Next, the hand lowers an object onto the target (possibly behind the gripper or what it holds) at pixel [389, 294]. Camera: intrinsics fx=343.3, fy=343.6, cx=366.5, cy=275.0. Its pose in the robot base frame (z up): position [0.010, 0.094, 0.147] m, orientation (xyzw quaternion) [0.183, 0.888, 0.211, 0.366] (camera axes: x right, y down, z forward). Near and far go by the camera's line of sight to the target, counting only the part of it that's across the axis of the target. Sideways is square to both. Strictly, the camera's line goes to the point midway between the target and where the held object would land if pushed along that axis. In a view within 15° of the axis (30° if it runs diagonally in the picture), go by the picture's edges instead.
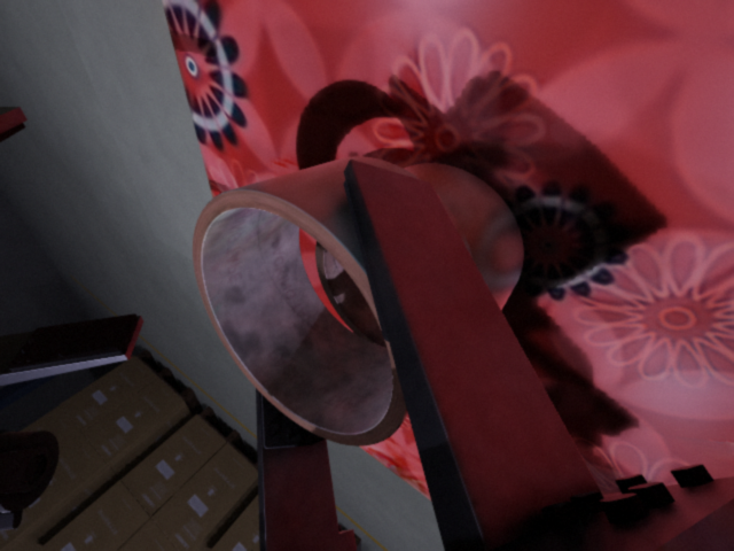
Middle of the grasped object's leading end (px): (369, 268)
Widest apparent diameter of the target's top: 203 px
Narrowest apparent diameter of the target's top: 134 px
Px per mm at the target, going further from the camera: 1.5
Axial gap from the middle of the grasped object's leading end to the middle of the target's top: 9 mm
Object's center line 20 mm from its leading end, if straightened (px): (338, 295)
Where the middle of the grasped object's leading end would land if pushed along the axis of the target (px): (382, 257)
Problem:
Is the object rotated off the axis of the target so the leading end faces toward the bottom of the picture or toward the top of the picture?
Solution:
Down
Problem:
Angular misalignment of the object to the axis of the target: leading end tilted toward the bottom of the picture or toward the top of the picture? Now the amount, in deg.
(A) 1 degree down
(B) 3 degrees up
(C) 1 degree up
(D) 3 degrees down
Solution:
D
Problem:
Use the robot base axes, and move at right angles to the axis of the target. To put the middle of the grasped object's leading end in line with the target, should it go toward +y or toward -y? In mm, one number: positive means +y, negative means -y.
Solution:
+17
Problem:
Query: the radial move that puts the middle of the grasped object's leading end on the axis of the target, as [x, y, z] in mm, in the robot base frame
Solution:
[7.1, 17.2, 0.0]
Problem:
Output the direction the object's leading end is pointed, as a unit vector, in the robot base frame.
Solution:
[0.08, 0.09, -0.99]
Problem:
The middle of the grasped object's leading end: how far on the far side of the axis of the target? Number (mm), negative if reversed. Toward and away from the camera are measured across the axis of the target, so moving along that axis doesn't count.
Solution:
-13
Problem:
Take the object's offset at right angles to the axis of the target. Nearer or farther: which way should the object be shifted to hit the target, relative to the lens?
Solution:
Farther
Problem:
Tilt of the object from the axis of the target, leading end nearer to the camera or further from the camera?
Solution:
Further
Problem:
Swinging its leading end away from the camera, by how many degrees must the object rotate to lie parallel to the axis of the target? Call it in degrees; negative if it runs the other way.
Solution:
-6
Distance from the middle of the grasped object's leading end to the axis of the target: 19 mm
